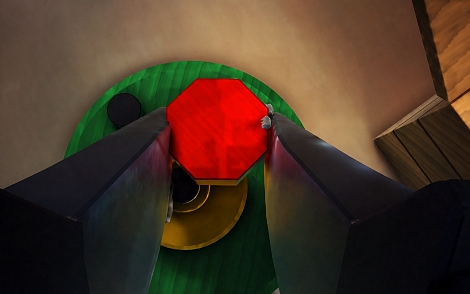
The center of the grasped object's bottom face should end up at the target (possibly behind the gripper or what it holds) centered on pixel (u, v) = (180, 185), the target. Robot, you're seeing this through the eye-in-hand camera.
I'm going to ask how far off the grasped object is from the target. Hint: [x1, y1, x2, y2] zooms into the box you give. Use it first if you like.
[150, 40, 350, 240]
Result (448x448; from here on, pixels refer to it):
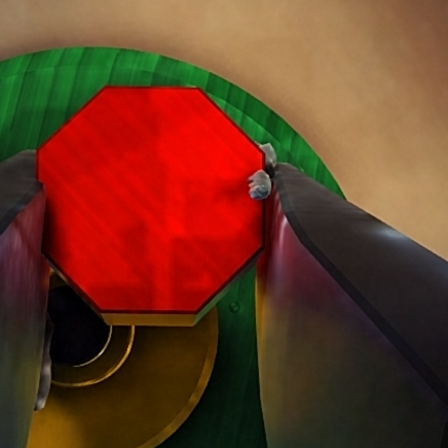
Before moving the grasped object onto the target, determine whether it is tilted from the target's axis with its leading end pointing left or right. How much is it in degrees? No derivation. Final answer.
Left, 1 degree
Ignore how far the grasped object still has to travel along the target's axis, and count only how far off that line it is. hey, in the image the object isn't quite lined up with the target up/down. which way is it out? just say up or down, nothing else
up
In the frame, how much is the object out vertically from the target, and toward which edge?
9.9 mm, toward the top edge
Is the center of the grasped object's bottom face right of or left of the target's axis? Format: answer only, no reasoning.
Right
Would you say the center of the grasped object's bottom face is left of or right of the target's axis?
Right
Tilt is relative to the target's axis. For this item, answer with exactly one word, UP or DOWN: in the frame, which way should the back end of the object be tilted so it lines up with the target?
DOWN
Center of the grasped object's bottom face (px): (151, 224)
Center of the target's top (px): (68, 325)
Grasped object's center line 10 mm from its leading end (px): (150, 207)
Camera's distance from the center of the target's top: 12.2 cm
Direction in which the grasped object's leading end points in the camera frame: [-0.02, 0.14, 0.99]
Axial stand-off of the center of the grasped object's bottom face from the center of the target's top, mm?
Unclear when looking along the axis: roughly 0 to 12 mm. A look from the side would help.
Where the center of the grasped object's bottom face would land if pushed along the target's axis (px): (151, 225)
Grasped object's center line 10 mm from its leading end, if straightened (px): (149, 211)
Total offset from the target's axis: 12.8 mm
